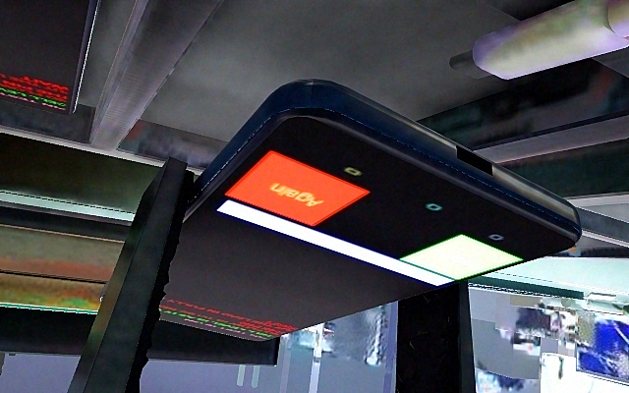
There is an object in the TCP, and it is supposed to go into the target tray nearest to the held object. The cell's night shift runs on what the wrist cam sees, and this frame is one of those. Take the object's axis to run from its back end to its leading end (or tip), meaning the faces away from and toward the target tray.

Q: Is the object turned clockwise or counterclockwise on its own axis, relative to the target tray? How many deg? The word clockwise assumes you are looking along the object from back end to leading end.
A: 1° clockwise

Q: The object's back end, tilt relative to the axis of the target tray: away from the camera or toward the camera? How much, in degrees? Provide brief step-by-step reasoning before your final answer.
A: If it were straight, the object would be seen about 88° from end-on
It's seen about 69° from end-on
Its back end leans 88 - 69 = 19° toward the camera, so its leading end points away from the camera
=> 19° toward

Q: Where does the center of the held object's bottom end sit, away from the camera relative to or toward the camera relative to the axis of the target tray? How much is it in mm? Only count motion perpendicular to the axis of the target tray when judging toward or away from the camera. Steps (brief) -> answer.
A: Leading end at (272, 257), target tray at (296, 135)
Gap along the axis ≈ 39.6 mm
Pushed straight in, it lands at (289, 134)
Its miss has a component of 0.5 px away from the camera
Scale that way ≈ 0.9 px/mm
Offset = 0.5 / 0.9 = 0.6 mm
=> 0.6 mm away

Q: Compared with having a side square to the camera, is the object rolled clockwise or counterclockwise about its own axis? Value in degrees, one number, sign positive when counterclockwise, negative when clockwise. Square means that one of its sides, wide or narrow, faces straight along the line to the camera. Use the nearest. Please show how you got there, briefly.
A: Across its leading end, its midline runs from (158, 221) to (366, 286)
Square to the camera, that would run from (155, 240) to (386, 274)
So it's rolled about 24° clockwise
=> -24
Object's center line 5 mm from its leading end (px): (270, 272)
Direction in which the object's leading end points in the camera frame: [0.10, -0.87, 0.48]
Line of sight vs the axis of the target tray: 73°
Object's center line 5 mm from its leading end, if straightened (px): (270, 273)
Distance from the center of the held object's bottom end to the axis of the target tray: 2.4 mm
